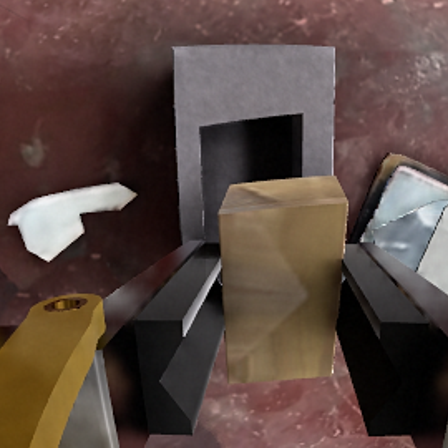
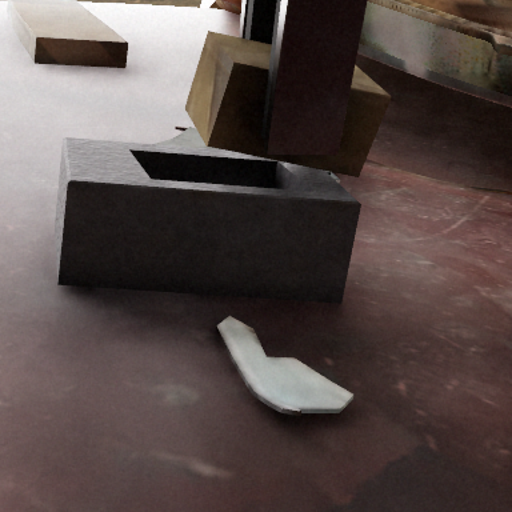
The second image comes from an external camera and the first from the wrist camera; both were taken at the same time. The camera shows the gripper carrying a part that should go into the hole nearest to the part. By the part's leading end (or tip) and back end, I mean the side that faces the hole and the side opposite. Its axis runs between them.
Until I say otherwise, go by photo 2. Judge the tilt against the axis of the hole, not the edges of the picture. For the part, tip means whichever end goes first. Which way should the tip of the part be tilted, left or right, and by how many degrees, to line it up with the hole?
Right, 9.2 degrees
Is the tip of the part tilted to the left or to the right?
The tip is tilted to the left.
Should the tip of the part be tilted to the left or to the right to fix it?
The tip should be tilted to the right.
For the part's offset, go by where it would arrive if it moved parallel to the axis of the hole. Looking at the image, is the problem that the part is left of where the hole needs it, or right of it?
It's right of it.
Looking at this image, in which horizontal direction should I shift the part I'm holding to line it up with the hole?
To the left.
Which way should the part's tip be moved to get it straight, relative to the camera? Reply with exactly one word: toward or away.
toward
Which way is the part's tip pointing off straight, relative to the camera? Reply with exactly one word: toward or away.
away
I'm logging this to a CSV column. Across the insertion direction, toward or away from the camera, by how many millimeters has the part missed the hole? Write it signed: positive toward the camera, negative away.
-12
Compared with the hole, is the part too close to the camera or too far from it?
Too far
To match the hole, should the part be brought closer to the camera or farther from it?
Closer
